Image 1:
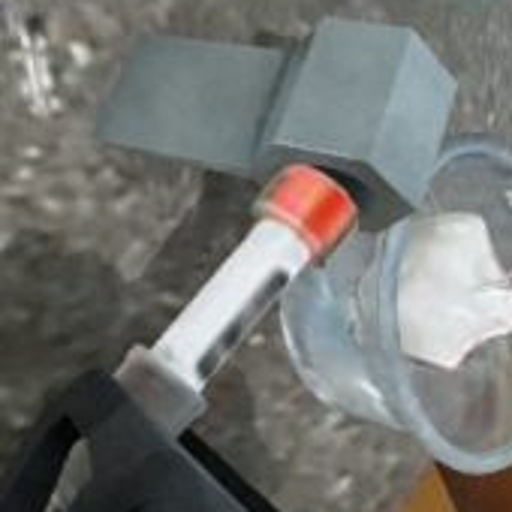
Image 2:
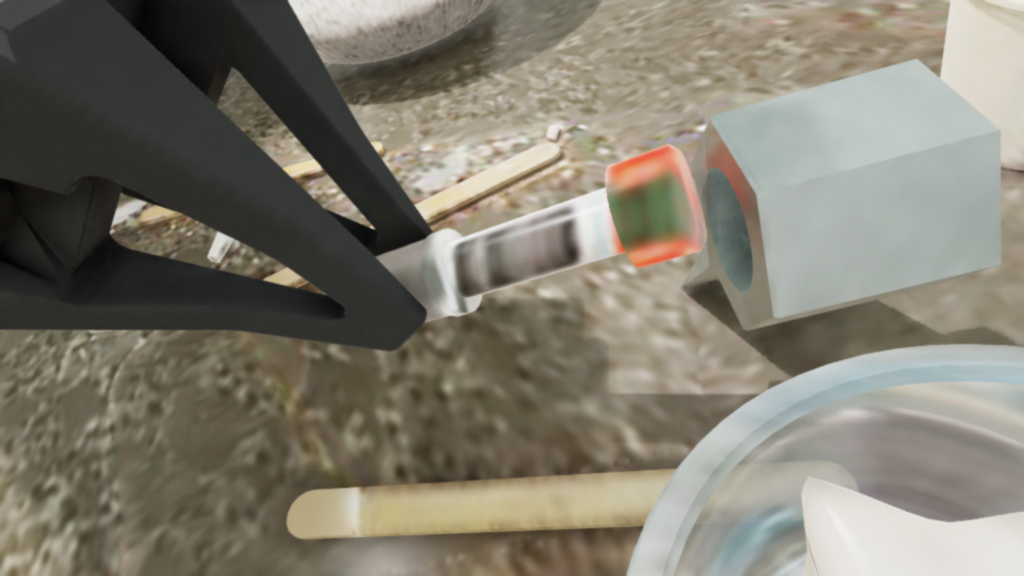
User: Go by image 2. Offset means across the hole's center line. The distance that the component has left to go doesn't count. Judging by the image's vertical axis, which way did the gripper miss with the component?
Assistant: Up
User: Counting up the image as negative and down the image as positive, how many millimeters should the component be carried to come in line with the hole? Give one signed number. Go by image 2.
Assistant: +7.6 mm
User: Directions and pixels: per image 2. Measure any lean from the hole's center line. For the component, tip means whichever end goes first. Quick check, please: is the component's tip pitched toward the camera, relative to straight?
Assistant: Yes
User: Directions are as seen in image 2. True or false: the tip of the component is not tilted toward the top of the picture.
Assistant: False
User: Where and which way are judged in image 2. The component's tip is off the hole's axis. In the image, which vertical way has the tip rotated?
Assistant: Up
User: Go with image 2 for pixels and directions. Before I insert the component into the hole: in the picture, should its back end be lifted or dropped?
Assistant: Lifted
